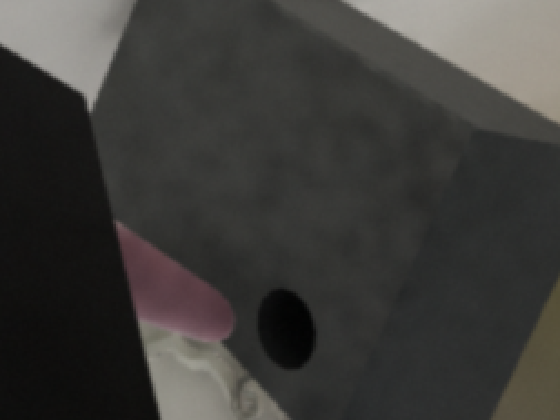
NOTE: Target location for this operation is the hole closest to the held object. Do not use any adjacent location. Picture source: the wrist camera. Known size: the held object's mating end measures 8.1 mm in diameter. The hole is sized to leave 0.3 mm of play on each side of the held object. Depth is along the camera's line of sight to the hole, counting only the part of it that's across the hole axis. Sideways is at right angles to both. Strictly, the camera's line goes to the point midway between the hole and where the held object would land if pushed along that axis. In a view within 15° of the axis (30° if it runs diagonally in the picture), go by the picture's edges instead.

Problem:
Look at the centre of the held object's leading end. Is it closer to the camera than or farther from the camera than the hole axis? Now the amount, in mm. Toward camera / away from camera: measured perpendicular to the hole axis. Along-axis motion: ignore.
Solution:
0.3 mm closer
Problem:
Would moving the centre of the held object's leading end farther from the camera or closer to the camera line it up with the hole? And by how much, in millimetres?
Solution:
0.3 mm farther
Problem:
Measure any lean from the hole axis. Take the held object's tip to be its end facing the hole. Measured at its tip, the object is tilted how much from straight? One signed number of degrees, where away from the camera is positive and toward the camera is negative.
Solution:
+15°
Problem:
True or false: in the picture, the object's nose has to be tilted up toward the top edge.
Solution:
True
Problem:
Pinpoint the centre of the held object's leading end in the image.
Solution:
(220, 321)
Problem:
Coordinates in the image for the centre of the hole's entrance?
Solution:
(285, 328)
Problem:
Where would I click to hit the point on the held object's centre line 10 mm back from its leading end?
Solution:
(175, 298)
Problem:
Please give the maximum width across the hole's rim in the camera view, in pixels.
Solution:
83
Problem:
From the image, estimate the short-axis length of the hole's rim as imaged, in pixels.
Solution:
56
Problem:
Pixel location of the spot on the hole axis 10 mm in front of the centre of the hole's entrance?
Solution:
(225, 324)
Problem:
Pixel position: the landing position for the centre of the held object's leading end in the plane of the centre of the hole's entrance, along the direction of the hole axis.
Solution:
(287, 325)
